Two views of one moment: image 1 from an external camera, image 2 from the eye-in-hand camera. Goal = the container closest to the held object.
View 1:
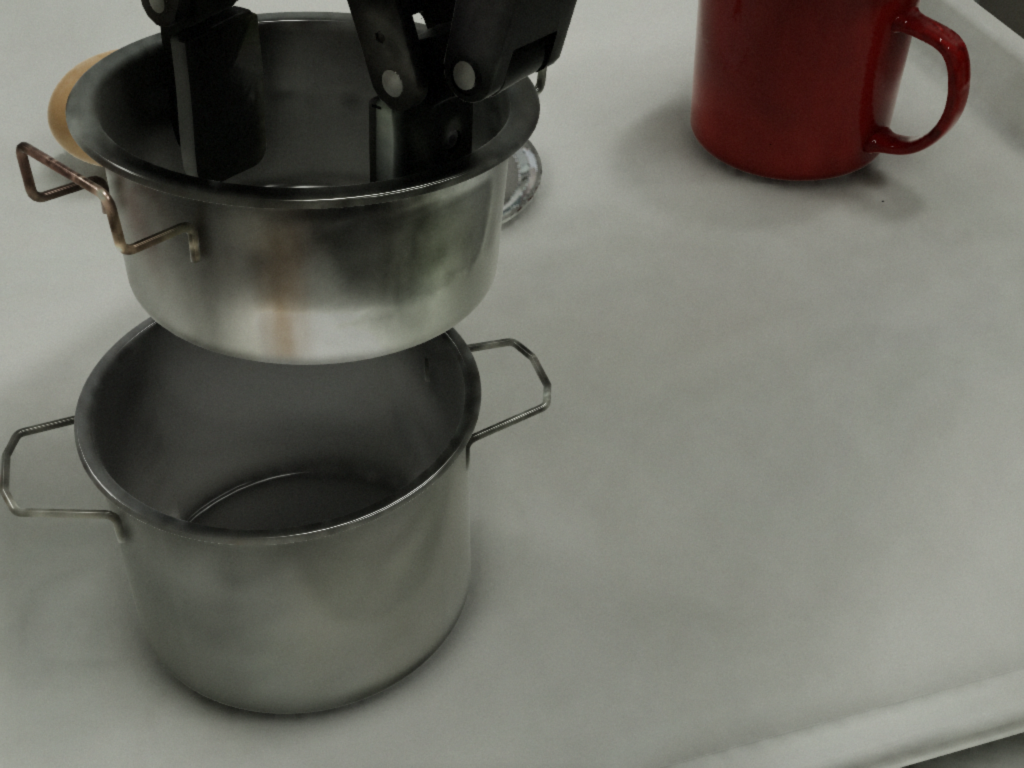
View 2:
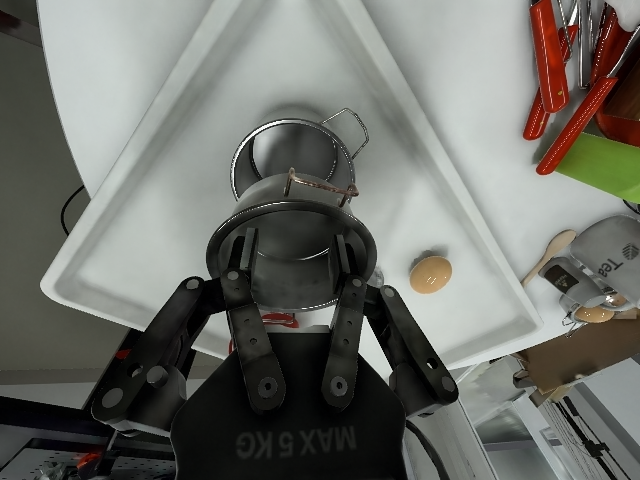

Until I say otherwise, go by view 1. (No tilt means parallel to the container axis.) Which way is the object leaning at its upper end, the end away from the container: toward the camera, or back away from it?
Back away from it
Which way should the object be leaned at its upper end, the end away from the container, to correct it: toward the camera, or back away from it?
Toward the camera
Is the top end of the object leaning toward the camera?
No
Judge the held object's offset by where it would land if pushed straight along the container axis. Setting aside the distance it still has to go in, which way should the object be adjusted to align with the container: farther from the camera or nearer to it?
Nearer
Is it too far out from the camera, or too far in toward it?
Too far out from the camera, 13.6 mm.
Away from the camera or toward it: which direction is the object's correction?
Toward the camera.
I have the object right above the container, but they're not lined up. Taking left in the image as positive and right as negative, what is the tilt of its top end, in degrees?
-3°
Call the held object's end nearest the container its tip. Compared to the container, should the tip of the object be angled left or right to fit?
Right.
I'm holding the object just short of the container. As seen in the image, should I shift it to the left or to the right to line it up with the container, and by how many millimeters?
To the left, 12.0 mm
